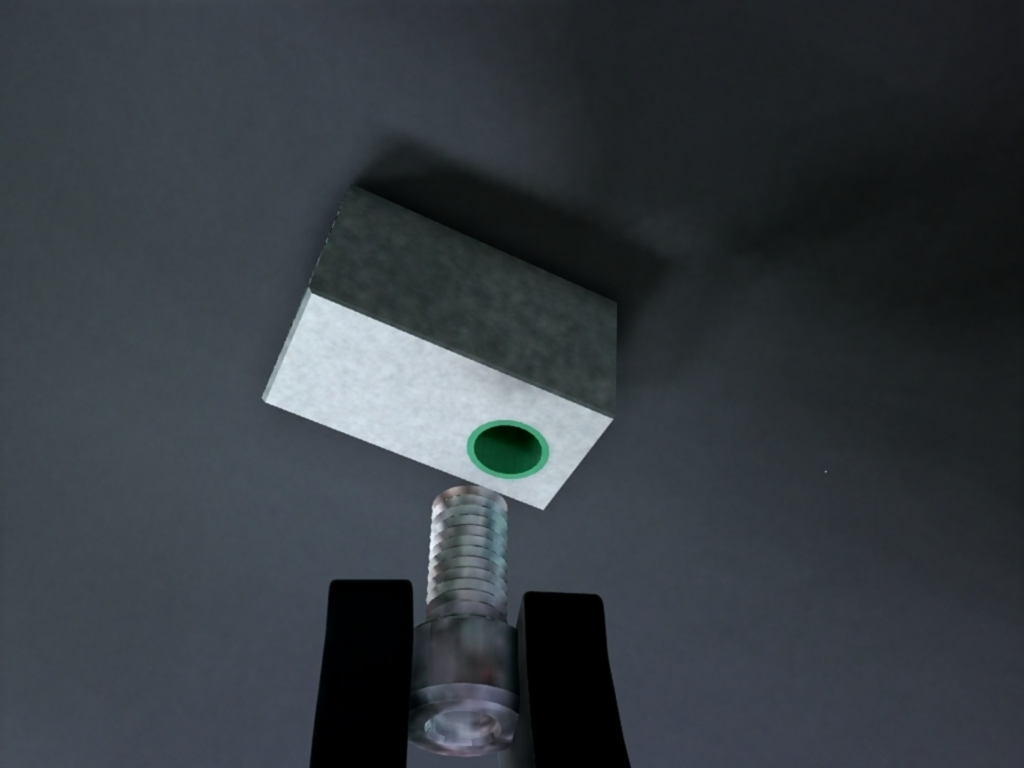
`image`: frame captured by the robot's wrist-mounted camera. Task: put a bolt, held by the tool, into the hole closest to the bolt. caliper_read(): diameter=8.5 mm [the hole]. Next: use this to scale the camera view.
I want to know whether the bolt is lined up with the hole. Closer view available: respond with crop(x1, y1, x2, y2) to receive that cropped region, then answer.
crop(200, 188, 780, 768)
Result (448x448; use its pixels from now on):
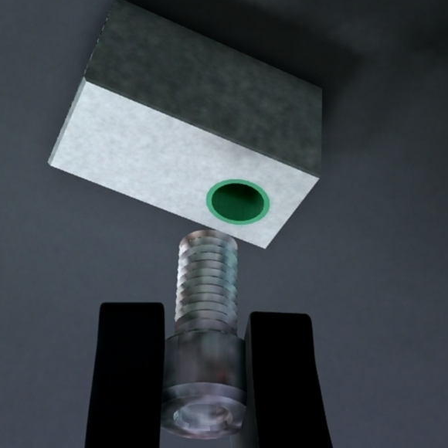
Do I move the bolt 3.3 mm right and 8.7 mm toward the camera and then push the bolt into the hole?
Not yet. That move goes the wrong way. Swing the bolt's tail end 6° left and 4° toward the camera, pivoting on its leading end. Move the bolt 3.3 mm right and 8.7 mm away from the camera. Then guide it straight in.
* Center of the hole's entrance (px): [237, 202]
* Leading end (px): [208, 247]
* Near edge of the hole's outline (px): [240, 183]
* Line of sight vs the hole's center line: 45°
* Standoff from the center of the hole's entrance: 18.1 mm
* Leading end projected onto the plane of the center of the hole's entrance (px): [222, 159]
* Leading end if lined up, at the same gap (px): [226, 291]
